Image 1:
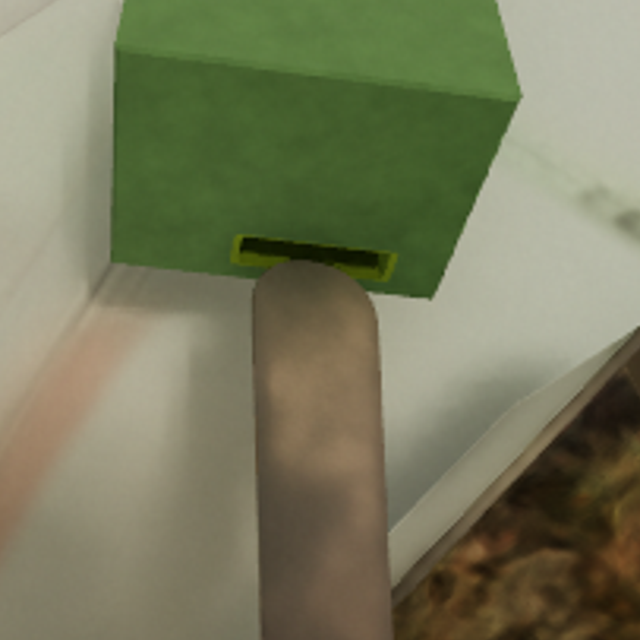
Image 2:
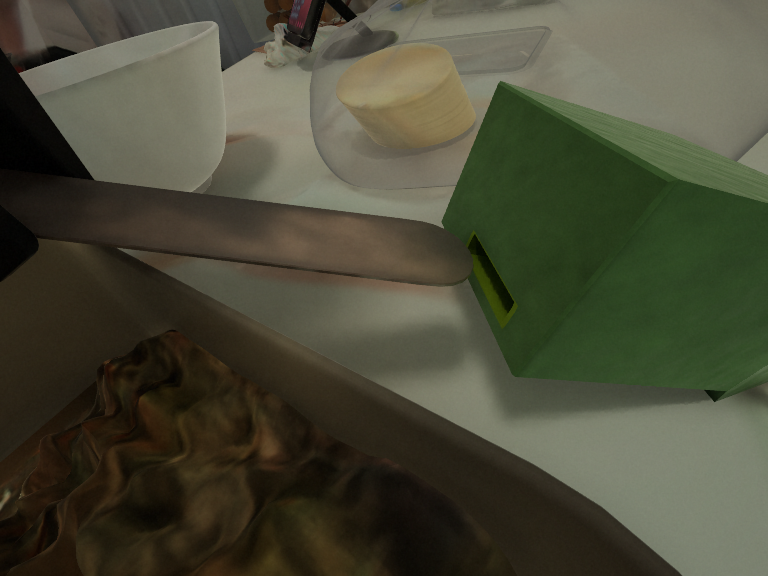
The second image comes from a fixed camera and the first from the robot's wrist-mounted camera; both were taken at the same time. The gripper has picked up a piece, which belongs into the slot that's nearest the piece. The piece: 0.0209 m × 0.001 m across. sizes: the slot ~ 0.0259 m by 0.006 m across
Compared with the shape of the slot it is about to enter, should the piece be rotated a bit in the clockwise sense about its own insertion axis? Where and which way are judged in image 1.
No
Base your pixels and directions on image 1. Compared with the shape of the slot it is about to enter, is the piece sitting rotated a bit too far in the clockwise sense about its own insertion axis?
Yes
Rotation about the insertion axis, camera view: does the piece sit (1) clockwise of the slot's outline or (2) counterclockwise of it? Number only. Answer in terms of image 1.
1
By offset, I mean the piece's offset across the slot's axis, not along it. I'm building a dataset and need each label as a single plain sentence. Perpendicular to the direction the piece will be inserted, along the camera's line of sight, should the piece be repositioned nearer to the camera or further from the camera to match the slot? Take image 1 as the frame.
It should be repositioned further from the camera.
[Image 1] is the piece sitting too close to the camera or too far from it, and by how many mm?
too close to the camera, 3.7 mm
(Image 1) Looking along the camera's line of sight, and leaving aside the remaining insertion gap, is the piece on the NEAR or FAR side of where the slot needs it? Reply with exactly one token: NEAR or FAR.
NEAR
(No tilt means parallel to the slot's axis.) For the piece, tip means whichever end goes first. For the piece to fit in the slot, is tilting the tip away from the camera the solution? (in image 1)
Yes
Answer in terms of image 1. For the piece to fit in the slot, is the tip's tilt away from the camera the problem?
No
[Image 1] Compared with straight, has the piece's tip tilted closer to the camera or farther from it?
Closer to the camera.
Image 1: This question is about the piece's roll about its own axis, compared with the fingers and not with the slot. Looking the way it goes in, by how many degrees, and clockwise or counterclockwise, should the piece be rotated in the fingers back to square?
It should be rotated 13° counterclockwise back to square.
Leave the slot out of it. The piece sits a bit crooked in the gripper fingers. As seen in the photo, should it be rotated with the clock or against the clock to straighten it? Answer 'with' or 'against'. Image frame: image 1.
against
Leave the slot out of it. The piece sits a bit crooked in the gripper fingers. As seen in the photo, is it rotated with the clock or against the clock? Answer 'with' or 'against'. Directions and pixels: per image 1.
with
